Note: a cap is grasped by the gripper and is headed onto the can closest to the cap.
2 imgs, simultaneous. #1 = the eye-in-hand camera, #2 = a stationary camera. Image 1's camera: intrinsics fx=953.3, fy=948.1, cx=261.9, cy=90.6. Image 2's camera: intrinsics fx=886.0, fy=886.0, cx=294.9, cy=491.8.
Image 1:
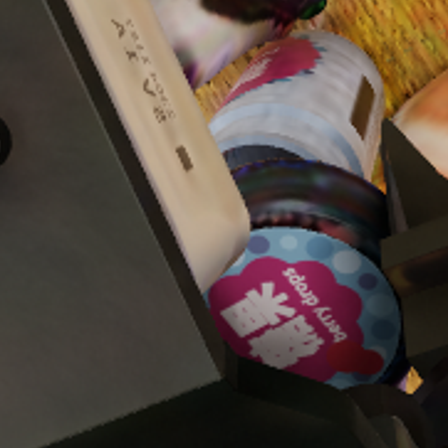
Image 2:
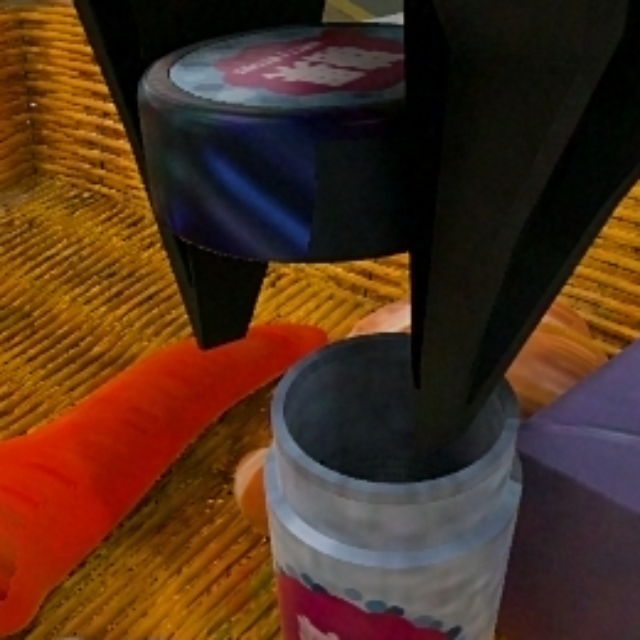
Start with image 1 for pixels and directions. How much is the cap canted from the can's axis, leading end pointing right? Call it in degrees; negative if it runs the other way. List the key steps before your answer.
Leading end at (293, 269)
10 mm back along its center line: (289, 299)
If it were straight, that would be at (284, 297)
The difference has a component of 6.1 px right
At about 5.44 px/mm, that's 6.1 / 5.44 = 1.1 mm
Its tail end leans asin(1.1 / 10) = 6° that way, so its leading end points left
Answer: -6
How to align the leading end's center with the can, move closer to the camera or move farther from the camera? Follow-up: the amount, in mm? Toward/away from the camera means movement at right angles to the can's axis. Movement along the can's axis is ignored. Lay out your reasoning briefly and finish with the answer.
Image 1: leading end at (293, 269), can at (263, 215)
Image 2: leading end at (324, 190), can at (393, 405)
Let g be the gap along the axis, d the offset away from image 1's camera, and s the offset to the right in image 1
s ≈ 10.0 mm
In image 1 it looks 7.4 mm out along the axis: 0.51 g + 0.86 d - 0.04 s = 7.4
In image 2 it looks 30.5 mm out along the axis: 0.76 g + 0.06 d + 0.64 s = 30.5
Solving: g = 32.5 mm, d = -10.2 mm
Answer: 10.2 mm farther
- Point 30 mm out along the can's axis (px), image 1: (233, 285)
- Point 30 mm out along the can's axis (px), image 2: (399, 238)
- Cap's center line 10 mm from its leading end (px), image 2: (322, 118)
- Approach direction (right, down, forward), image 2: [0.05, 0.70, 0.72]
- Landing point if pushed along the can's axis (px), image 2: (330, 368)
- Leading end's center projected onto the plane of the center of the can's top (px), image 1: (317, 194)
